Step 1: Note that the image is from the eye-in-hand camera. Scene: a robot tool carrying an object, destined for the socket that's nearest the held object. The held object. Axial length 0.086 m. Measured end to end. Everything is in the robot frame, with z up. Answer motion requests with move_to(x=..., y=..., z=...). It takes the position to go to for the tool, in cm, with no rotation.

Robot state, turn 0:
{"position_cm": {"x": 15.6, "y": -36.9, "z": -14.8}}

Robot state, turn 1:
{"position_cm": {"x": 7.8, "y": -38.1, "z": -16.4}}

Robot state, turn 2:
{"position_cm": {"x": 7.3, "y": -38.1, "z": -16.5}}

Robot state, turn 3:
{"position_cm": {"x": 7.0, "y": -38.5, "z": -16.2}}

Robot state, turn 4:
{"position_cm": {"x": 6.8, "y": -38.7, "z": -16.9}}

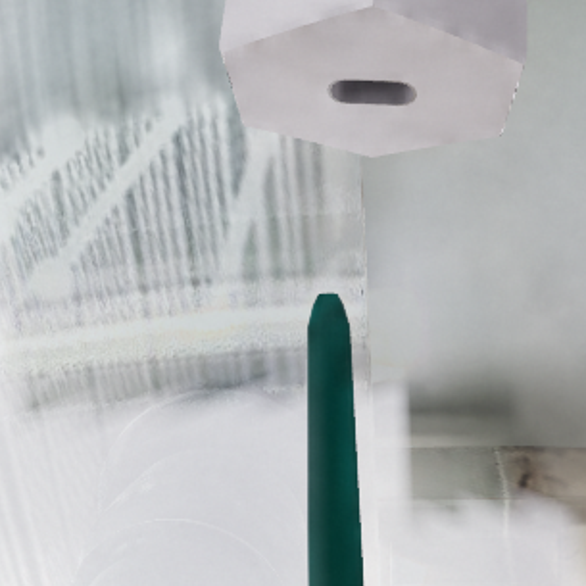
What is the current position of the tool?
{"x": 6.8, "y": -38.7, "z": -16.9}

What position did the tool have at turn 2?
{"x": 7.3, "y": -38.1, "z": -16.5}

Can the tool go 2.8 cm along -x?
move_to(x=4.0, y=-38.7, z=-16.9)
